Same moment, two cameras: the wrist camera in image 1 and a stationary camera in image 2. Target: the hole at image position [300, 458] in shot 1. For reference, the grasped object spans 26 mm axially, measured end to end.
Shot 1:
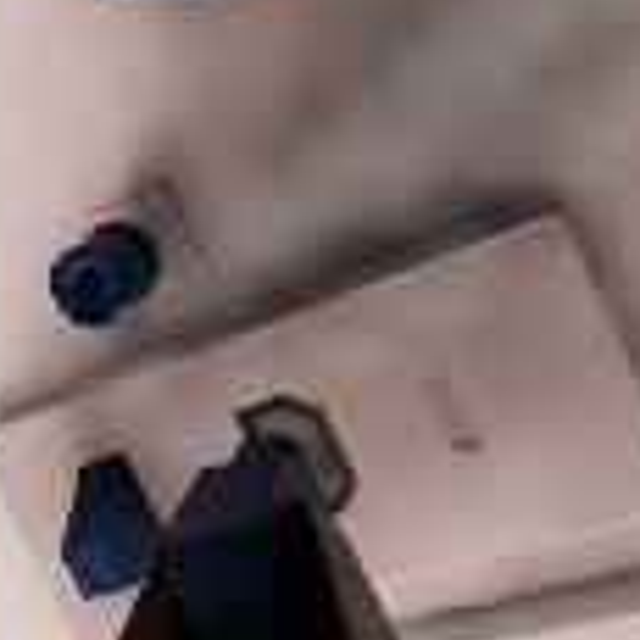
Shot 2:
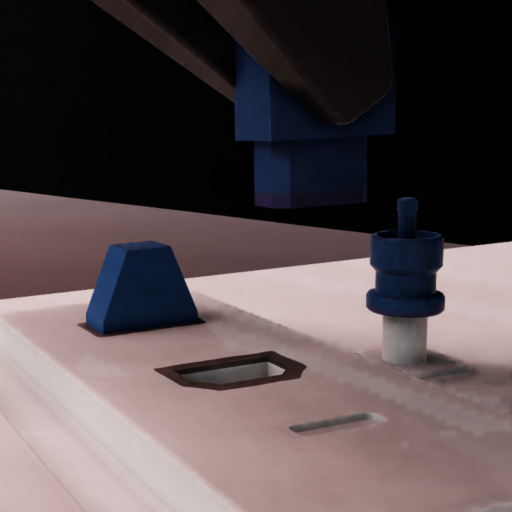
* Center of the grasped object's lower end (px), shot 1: (289, 487)
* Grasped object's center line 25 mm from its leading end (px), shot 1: (242, 612)
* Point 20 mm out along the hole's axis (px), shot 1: (277, 525)
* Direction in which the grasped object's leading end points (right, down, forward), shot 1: [0.32, -0.23, 0.92]
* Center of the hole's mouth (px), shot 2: (236, 371)
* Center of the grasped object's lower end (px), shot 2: (313, 203)
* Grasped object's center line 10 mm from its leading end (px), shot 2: (313, 139)
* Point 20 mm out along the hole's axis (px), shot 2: (235, 253)
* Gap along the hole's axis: 28.4 mm
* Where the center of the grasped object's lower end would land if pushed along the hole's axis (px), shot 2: (312, 377)
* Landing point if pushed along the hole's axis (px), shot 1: (321, 397)
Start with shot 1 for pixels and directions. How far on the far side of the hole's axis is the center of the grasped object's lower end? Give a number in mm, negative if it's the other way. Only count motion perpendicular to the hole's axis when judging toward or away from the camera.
-12.4
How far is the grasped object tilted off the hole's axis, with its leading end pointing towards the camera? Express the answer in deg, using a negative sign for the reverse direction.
1
